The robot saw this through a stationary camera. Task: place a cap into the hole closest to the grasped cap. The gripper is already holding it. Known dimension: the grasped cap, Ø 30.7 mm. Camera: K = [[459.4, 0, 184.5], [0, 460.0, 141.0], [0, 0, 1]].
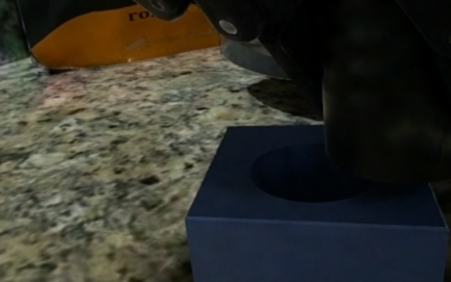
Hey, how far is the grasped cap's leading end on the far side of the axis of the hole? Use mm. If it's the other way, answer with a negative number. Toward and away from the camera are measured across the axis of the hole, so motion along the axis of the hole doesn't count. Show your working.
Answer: Bottom at [399, 146], hole at [312, 169]
Gap along the axis ≈ 10.0 mm
Pushed straight in, it lands at [396, 186]
Its miss has a component of 13.1 px closer to the camera
Scale that way ≈ 2.01 px/mm
Offset = 13.1 / 2.01 = 6.5 mm
=> -6.5
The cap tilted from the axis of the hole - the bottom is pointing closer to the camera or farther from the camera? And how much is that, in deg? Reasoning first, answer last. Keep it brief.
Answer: If it were straight, the cap would be seen about 65° from end-on
It's seen about 62° from end-on
Its top leans 65 - 62 = 3° closer to the camera, so its bottom points farther from the camera
=> Farther, 3°
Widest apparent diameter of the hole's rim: 130 px
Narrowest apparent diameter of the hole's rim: 59 px
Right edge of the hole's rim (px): [379, 172]
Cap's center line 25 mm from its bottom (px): [402, 32]
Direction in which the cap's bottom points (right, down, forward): [0.17, 0.89, 0.43]
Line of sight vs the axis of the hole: 62°
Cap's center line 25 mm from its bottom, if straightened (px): [406, 30]
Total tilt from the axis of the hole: 4°
